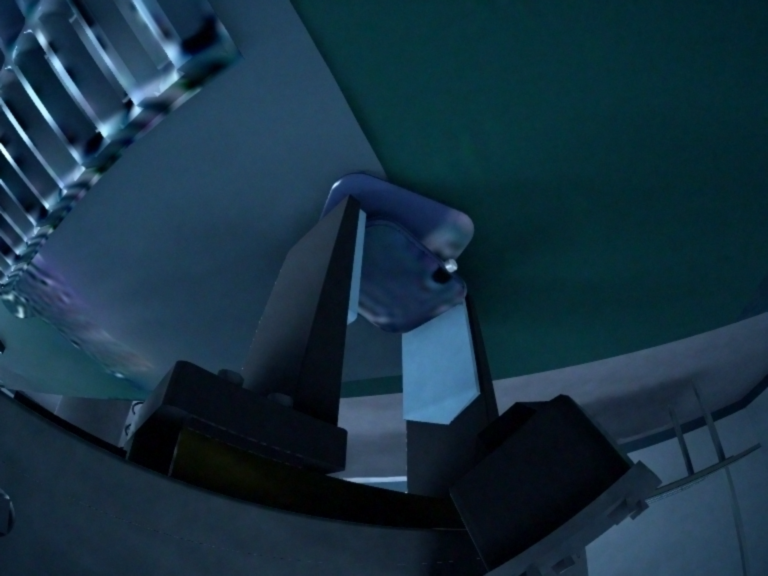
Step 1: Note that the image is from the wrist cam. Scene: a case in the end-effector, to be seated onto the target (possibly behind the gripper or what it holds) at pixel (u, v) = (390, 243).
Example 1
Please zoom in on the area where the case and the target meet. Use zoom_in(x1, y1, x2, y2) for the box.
zoom_in(280, 90, 560, 370)
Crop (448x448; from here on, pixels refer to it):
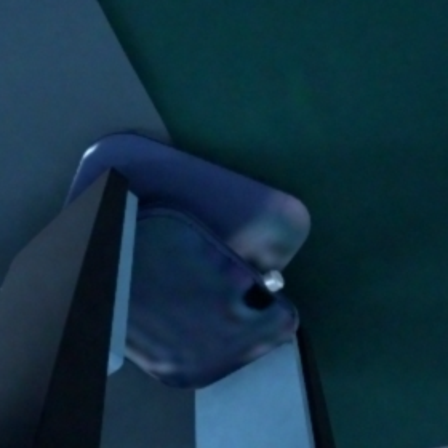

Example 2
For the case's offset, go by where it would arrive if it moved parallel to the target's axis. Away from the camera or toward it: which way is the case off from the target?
away

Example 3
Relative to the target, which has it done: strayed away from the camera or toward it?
away

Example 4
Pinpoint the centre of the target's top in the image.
[176, 244]

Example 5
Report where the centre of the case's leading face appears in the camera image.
[181, 294]

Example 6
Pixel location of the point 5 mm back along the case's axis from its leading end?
[180, 312]

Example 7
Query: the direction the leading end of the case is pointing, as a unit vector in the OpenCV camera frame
[0.02, -0.72, 0.69]

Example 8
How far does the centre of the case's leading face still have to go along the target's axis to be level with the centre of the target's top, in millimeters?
4.0 mm

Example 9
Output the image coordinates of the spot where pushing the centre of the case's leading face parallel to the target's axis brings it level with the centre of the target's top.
[180, 281]

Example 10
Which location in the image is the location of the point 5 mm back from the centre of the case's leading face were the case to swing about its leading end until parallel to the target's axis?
[181, 312]
